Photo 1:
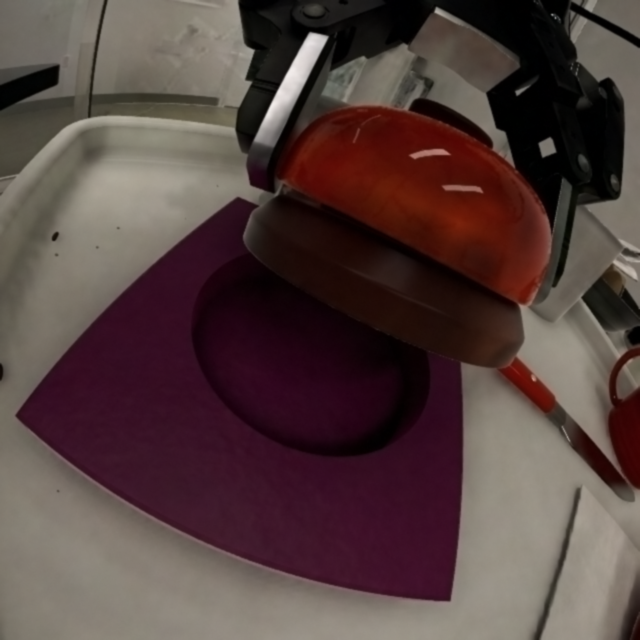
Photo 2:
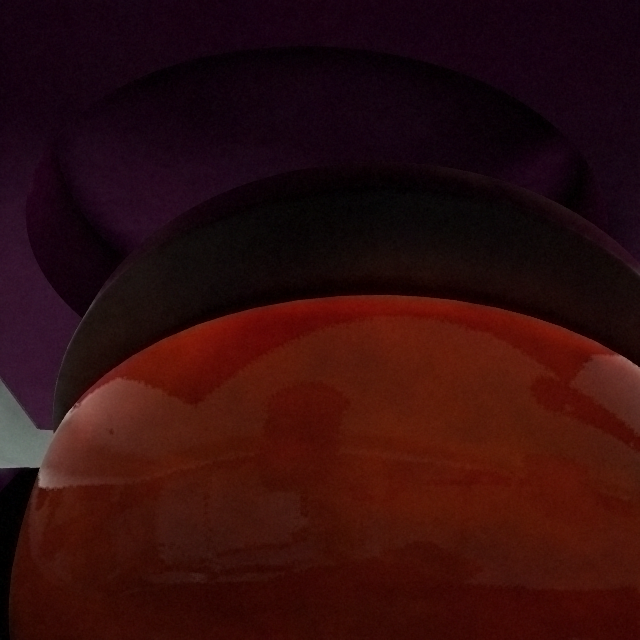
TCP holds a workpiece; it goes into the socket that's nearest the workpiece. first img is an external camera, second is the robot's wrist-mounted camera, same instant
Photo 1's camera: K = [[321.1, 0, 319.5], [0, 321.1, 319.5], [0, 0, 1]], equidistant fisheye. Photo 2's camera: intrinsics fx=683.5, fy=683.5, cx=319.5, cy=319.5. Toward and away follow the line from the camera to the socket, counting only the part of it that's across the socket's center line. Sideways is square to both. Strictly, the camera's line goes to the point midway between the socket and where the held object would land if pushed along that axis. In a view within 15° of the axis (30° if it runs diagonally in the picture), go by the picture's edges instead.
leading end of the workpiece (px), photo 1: [383, 285]
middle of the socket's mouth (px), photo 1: [323, 330]
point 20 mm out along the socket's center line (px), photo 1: [351, 281]
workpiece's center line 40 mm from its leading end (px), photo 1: [447, 140]
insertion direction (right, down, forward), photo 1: [-0.35, 0.64, 0.68]
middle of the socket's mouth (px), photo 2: [315, 281]
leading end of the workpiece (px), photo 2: [371, 444]
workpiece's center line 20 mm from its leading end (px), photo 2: [371, 595]
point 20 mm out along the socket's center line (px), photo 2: [310, 416]
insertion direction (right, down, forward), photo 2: [0.03, -0.86, 0.51]
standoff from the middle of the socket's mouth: 23.1 mm
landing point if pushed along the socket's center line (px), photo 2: [369, 284]
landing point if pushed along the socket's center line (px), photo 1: [346, 341]

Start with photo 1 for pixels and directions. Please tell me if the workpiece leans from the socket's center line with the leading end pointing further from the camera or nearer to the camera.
nearer

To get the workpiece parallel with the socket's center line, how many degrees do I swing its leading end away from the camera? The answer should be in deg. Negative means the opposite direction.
23

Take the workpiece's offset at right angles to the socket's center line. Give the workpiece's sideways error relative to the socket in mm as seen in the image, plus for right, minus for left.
+7.3 mm

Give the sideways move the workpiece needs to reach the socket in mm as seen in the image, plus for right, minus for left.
-7.3 mm

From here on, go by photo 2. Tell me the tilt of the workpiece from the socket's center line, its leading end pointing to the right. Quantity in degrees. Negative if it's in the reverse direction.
1

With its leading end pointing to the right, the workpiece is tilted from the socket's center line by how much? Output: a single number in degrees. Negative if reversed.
1
